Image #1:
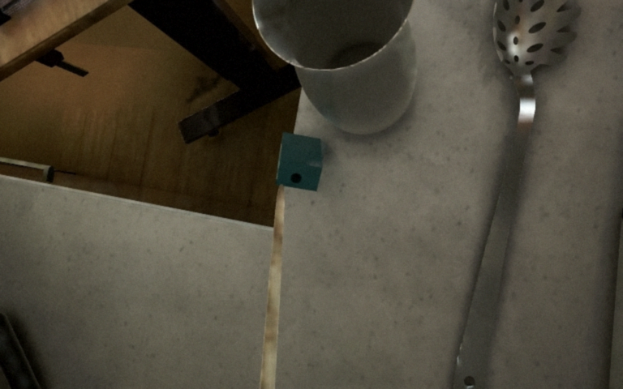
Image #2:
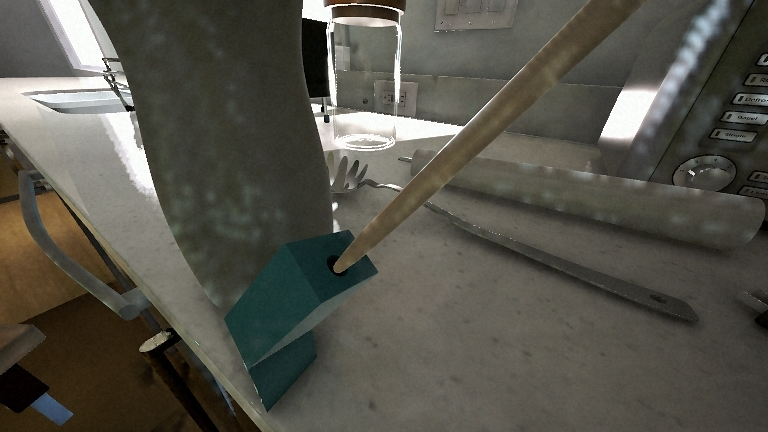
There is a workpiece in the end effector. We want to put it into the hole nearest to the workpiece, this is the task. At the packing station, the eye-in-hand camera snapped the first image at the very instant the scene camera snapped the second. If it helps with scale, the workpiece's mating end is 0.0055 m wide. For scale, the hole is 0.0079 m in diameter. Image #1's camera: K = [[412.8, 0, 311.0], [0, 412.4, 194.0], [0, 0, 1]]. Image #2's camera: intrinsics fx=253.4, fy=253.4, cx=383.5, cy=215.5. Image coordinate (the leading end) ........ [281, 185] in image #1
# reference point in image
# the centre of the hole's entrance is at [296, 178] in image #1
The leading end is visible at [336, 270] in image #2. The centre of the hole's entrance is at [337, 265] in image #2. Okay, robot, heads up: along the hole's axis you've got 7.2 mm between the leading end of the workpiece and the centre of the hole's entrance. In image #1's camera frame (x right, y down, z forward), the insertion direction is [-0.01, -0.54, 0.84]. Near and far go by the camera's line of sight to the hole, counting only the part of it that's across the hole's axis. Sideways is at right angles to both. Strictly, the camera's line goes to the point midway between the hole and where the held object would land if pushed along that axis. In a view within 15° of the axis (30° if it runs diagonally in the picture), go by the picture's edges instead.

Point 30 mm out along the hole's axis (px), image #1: [295, 201]
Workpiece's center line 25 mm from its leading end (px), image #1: [280, 205]
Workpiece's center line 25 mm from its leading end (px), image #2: [398, 210]
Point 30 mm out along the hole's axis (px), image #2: [400, 203]
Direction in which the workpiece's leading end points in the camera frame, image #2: [-0.65, 0.63, 0.43]
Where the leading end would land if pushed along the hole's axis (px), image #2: [321, 284]
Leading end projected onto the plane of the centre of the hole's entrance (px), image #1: [282, 180]
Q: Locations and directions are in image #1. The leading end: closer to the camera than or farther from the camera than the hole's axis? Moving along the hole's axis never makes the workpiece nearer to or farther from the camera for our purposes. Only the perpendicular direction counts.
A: Farther
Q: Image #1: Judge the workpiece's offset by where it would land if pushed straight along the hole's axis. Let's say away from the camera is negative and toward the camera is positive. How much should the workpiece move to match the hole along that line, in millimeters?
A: +2.2 mm
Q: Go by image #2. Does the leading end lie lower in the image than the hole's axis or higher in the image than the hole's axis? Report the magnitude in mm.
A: 0.7 mm lower
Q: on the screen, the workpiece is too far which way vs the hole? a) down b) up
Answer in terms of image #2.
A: a
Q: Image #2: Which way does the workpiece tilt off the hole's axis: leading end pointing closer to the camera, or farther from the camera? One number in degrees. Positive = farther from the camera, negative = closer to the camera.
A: -1
